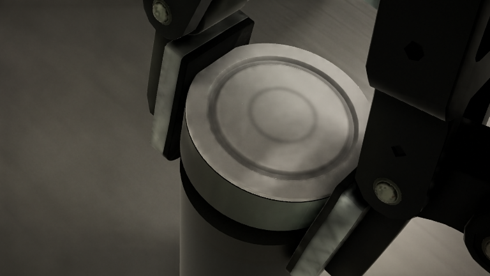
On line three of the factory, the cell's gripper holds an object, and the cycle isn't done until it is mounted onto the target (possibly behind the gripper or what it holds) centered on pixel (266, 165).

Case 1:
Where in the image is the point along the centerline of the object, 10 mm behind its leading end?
(280, 122)
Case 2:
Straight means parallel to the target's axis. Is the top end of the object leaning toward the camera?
No
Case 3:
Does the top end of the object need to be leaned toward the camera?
Yes
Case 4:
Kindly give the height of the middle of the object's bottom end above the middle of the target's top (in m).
0.007 m
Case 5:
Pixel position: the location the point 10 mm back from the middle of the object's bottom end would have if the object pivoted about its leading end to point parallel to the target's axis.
(276, 123)
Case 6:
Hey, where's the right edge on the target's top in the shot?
(350, 186)
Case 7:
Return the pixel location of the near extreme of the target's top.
(246, 243)
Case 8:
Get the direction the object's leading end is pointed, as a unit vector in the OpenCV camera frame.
[-0.17, 0.57, 0.80]
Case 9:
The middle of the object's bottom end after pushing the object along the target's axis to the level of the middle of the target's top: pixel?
(266, 164)
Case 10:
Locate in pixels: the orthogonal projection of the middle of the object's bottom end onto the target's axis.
(269, 149)
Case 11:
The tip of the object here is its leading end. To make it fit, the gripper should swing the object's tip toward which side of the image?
Right
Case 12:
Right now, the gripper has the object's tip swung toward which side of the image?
Left
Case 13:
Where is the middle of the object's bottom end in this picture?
(270, 148)
